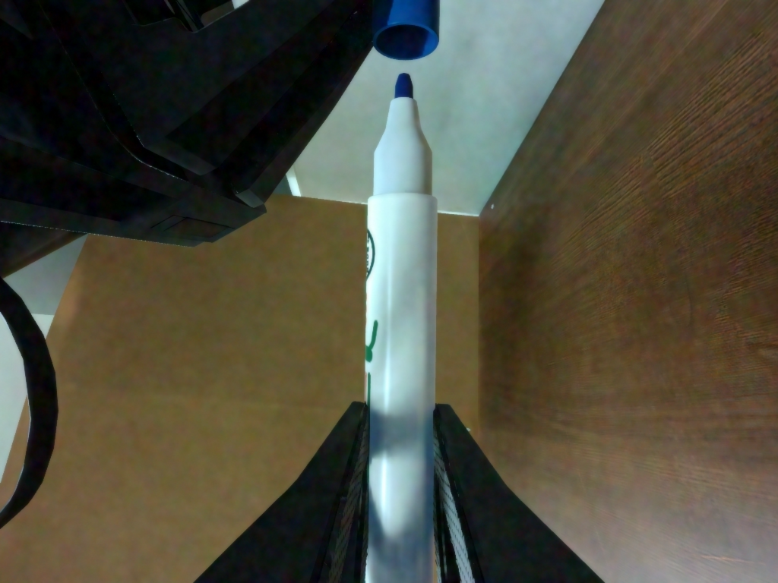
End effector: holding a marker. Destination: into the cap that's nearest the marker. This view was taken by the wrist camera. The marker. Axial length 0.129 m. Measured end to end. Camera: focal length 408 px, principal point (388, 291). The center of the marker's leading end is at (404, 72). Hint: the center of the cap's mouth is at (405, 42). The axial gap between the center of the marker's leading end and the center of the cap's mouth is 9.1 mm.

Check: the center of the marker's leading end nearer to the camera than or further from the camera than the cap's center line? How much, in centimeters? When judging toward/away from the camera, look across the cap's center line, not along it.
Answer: 0.5 cm nearer

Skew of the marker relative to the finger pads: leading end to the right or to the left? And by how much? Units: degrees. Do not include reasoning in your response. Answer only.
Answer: 0.2 degrees right

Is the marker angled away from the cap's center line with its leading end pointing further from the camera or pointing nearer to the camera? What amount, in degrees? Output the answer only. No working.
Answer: 0.2 degrees nearer
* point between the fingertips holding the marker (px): (401, 423)
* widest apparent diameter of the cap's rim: 59 px
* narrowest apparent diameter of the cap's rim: 34 px
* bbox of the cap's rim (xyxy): [376, 24, 434, 58]
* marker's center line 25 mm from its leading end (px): (402, 187)
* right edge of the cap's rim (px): (435, 42)
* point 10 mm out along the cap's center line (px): (404, 87)
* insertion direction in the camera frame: [0.02, -1.00, -0.04]
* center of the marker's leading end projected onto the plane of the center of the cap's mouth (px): (404, 30)
